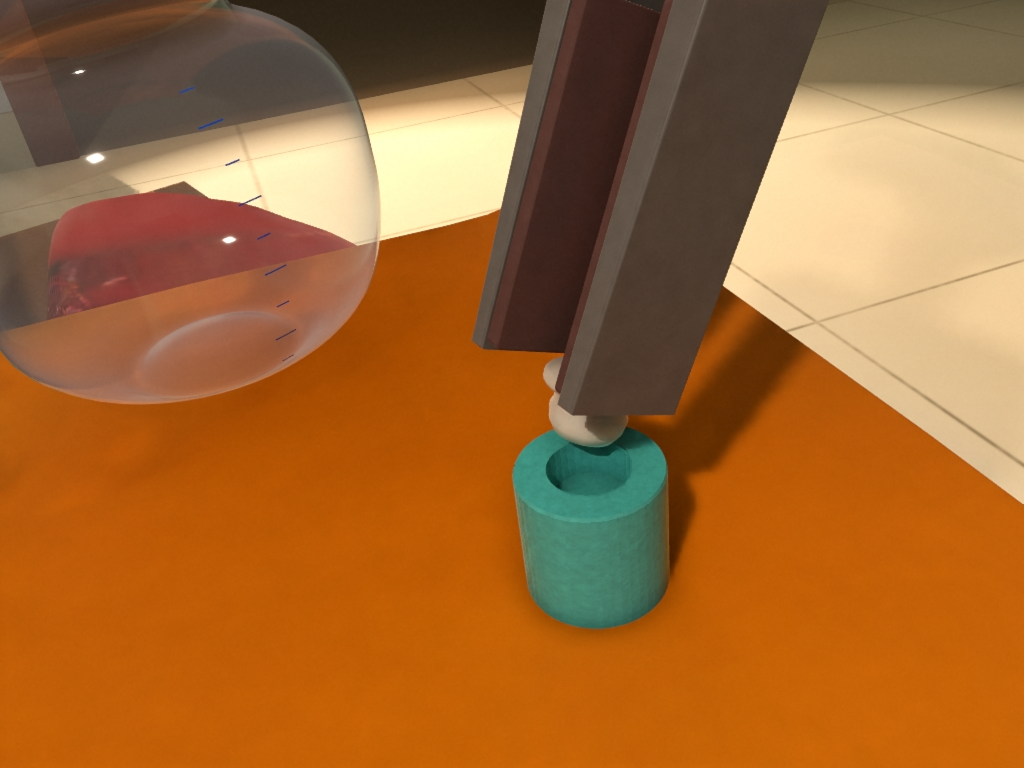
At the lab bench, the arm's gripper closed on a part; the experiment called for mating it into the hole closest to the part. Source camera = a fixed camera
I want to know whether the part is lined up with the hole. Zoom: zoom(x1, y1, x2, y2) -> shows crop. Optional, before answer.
zoom(480, 380, 650, 550)
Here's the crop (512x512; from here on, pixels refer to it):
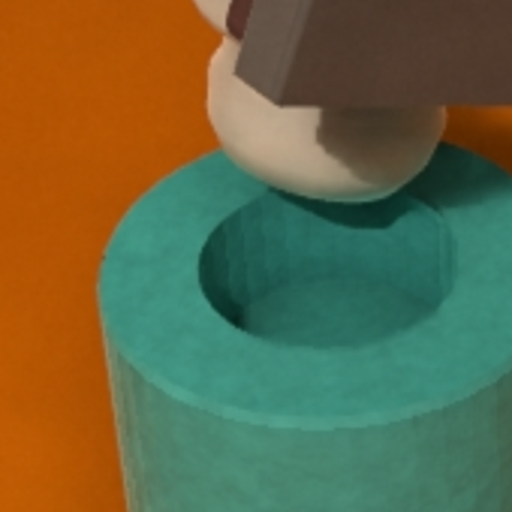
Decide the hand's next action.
Swing the part's top 17° left and 12° closer to the camera, pivoting on its leading end. Move the part 0.5 mm right and 6.0 mm closer to the camera. Then push it straight in.
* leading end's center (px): (310, 159)
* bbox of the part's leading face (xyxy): [204, 112, 416, 211]
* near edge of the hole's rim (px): (335, 347)
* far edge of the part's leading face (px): (300, 115)
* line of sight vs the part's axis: 67°
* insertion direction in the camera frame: [0.11, 0.83, 0.54]
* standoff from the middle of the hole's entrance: 2.4 mm
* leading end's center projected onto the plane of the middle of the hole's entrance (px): (313, 194)
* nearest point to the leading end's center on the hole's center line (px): (325, 226)
